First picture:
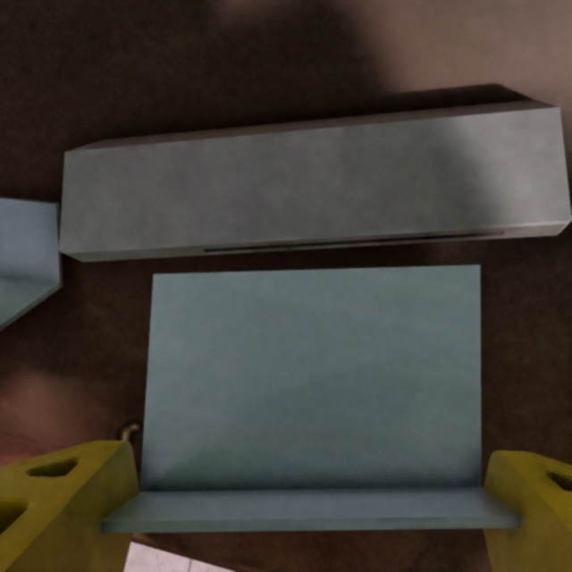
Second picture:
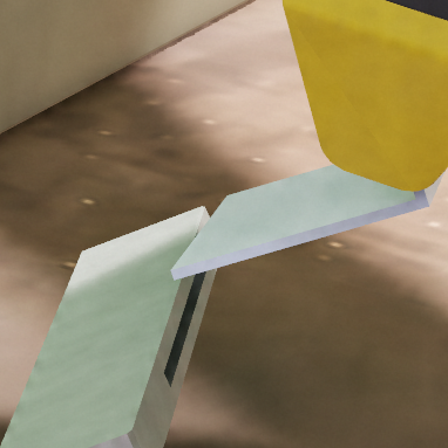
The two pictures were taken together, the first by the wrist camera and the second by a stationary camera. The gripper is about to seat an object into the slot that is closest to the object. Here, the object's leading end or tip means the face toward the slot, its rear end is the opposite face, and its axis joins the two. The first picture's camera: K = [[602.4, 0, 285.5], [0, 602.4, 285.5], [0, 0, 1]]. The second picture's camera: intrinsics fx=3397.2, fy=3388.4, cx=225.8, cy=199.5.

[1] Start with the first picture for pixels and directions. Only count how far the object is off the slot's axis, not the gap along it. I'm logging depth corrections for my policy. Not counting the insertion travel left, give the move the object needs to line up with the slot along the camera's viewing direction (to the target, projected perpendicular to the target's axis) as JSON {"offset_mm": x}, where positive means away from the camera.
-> {"offset_mm": 11.1}
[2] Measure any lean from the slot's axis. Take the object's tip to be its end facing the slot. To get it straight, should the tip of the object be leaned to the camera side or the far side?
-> Lean it 4° to the far side.
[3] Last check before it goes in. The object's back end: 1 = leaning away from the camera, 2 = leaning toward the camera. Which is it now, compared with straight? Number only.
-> 1
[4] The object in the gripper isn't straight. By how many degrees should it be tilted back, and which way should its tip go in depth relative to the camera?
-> 4°, tip away from the camera
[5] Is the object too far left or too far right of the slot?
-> left
